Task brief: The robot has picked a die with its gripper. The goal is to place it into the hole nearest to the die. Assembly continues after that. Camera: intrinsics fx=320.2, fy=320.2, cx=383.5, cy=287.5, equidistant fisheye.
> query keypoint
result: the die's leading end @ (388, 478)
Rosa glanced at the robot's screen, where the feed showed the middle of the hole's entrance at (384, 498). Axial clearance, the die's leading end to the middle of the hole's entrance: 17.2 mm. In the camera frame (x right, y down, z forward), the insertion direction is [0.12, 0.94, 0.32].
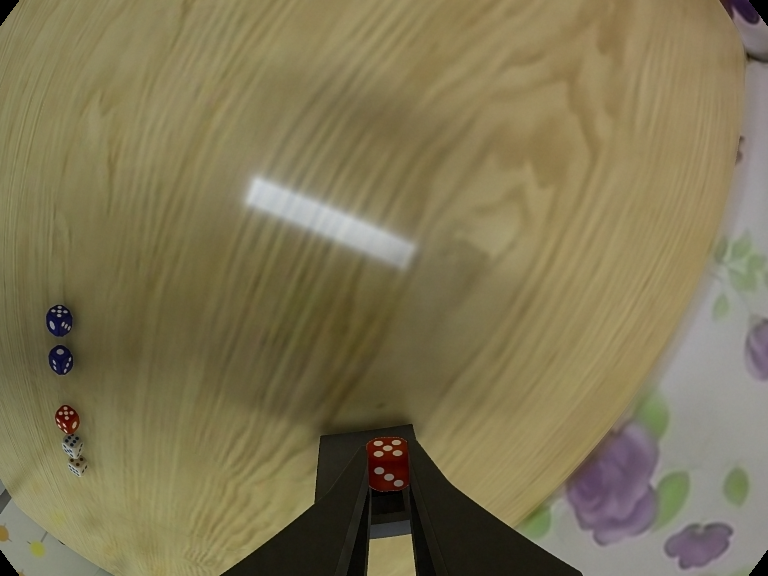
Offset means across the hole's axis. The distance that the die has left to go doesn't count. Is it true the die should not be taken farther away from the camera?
No

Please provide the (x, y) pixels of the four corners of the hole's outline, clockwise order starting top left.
(364, 486), (400, 482), (405, 510), (366, 515)

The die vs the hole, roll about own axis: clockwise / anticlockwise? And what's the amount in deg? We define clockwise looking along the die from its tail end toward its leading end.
3 degrees clockwise

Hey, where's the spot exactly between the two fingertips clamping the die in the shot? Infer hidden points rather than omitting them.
(388, 455)

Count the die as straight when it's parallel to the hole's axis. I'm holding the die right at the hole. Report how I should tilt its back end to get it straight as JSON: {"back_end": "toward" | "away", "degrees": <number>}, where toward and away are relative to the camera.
{"back_end": "toward", "degrees": 10}

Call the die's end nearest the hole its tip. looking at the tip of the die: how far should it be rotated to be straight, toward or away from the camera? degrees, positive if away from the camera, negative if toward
+10°

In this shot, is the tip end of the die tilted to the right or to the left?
It's tilted to the left.

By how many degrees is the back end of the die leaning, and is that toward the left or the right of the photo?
7°, toward the right.

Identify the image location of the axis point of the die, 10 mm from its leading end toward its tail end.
(388, 457)

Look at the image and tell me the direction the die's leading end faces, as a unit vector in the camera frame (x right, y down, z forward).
[0.03, 0.99, 0.14]

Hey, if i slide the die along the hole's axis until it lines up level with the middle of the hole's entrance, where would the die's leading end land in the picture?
(393, 504)
